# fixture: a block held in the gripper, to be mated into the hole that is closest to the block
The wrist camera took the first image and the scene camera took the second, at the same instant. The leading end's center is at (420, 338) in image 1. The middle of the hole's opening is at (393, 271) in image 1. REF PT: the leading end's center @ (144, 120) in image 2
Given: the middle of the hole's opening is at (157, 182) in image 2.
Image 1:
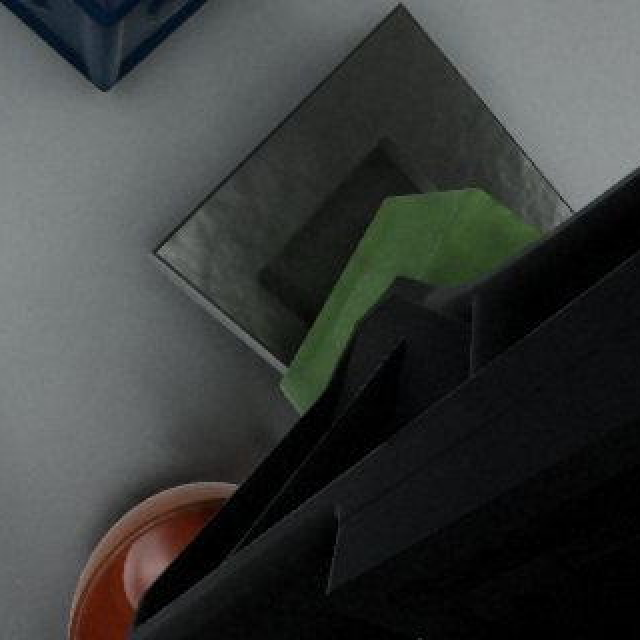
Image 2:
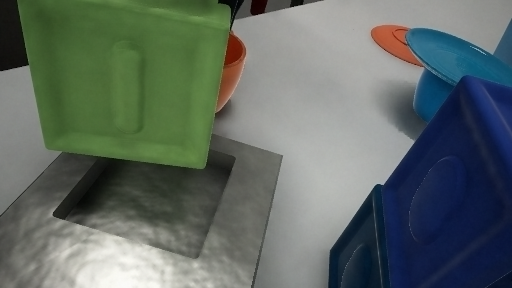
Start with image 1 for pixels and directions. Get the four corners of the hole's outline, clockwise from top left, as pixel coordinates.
(387, 132), (510, 266), (399, 408), (252, 277)
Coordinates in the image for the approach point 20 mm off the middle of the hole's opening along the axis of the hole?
(423, 269)
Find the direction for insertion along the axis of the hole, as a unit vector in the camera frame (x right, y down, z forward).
[-0.47, -0.03, 0.88]
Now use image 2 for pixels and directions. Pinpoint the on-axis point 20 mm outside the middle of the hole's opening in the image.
(157, 148)
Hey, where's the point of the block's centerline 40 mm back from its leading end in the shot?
(147, 23)
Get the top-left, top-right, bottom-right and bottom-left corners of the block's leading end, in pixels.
(98, 79), (213, 99), (204, 172), (43, 151)
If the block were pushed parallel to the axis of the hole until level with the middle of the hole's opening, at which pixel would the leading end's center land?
(145, 152)
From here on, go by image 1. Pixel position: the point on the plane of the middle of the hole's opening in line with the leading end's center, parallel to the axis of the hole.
(392, 334)
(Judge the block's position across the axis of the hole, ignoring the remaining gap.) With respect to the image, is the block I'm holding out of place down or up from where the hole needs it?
down
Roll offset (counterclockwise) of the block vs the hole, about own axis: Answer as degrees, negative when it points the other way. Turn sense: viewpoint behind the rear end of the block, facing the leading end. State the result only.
13.5
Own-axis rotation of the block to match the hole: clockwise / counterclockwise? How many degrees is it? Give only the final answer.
Clockwise, 13.5°
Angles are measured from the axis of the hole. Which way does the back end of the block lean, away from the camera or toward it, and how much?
Toward the camera, 3.8 degrees.
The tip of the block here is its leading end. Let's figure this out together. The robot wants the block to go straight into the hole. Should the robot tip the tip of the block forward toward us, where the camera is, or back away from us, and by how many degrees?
Forward toward us, 3.8 degrees.
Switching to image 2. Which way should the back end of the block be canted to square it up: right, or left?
It should be canted left.
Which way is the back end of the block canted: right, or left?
It's canted right.
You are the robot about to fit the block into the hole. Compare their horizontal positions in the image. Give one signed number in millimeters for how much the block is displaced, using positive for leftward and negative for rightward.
+5 mm
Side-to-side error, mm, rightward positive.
-5 mm
